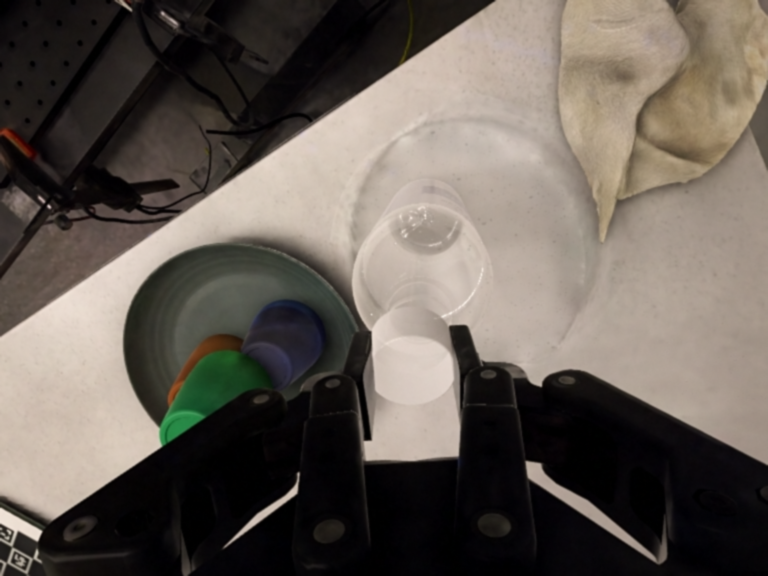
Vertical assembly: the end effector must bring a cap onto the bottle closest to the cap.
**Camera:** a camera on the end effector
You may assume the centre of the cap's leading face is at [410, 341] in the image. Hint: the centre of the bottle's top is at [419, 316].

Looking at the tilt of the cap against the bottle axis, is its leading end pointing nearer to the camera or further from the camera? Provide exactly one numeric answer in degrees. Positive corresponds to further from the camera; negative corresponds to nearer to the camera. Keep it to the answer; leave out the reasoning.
-12.5
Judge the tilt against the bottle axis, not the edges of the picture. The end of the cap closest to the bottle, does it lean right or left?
It leans left.
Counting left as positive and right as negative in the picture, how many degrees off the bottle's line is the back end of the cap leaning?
-4.9°
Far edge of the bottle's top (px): [416, 352]
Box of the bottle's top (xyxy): [380, 277, 459, 352]
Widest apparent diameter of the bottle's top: 80 px
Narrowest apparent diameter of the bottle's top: 75 px
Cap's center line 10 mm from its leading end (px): [411, 358]
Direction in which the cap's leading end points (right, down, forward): [0.02, -0.49, 0.87]
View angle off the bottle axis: 20.1 deg
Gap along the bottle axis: 26.9 mm
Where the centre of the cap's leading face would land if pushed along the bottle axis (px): [413, 315]
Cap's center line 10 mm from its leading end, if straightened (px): [409, 352]
